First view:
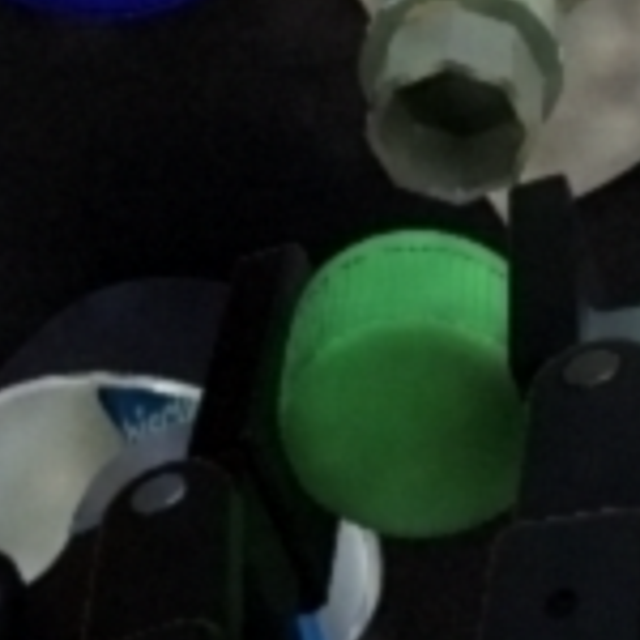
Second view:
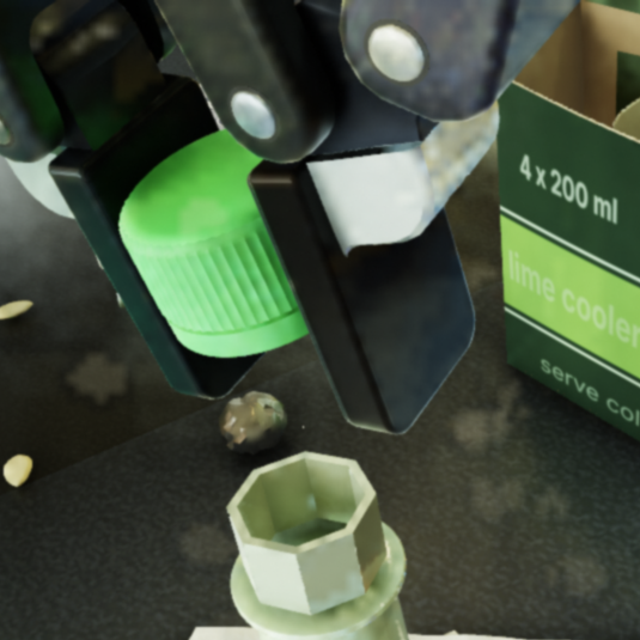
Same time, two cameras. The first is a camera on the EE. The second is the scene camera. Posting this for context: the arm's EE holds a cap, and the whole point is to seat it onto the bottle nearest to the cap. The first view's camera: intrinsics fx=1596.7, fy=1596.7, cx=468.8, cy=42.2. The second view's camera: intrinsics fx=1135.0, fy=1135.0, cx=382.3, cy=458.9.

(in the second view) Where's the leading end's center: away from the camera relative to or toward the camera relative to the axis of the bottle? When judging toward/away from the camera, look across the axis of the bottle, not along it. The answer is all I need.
Away
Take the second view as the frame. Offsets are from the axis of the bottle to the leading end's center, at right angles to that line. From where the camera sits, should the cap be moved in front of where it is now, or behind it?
in front
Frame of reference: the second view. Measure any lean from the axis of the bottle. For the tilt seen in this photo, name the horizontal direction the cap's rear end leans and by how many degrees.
Left, 12°
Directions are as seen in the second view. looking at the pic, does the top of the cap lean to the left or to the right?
left
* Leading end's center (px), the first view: (418, 342)
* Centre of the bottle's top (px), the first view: (451, 133)
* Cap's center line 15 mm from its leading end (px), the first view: (414, 428)
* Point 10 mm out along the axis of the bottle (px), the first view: (443, 183)
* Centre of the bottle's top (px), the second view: (300, 500)
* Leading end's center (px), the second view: (271, 286)
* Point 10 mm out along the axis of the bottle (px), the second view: (287, 445)
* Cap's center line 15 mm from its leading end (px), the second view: (222, 181)
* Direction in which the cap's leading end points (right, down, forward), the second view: [0.31, 0.69, 0.65]
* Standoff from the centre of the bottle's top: 34 mm
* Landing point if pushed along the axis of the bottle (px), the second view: (315, 491)
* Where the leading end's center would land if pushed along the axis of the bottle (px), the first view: (450, 151)
